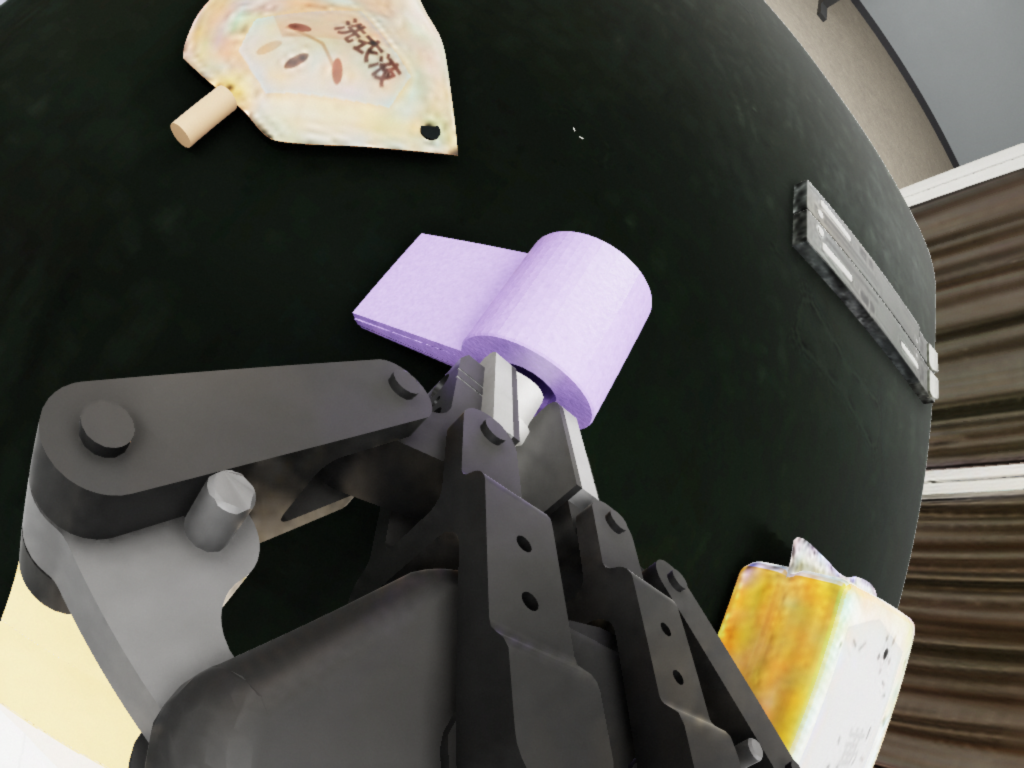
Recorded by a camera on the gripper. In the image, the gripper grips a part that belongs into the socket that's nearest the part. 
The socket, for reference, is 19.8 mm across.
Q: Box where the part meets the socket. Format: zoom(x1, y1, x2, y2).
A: zoom(490, 340, 610, 460)
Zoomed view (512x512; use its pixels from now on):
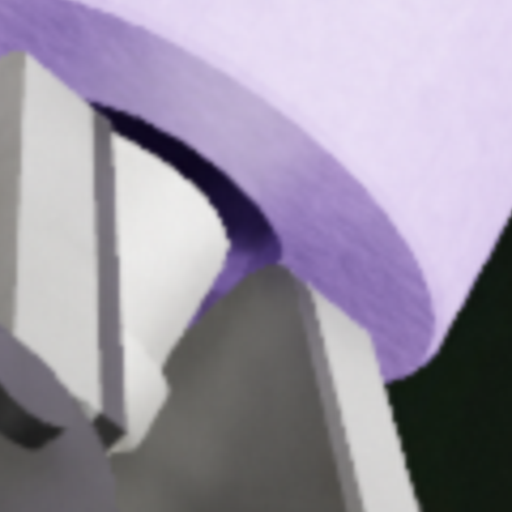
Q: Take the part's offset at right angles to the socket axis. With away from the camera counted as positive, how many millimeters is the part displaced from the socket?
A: -1.1 mm
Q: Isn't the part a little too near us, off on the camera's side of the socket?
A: Yes
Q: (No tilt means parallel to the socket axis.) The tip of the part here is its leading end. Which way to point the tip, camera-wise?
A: Away from the camera.
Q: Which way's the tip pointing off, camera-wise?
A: Toward the camera.
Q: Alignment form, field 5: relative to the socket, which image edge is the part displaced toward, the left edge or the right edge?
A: Left edge
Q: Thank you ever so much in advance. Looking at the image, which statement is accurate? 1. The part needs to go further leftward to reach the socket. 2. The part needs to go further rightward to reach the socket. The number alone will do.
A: 2
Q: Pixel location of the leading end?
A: (128, 189)
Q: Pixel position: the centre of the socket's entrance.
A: (147, 198)
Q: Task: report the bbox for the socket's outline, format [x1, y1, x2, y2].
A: [13, 97, 285, 293]
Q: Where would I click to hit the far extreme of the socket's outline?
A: (114, 248)
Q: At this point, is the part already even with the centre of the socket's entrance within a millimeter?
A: yes
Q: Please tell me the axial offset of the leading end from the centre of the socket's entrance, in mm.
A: 0.7 mm
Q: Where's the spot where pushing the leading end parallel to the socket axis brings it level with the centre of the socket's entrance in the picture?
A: (133, 181)
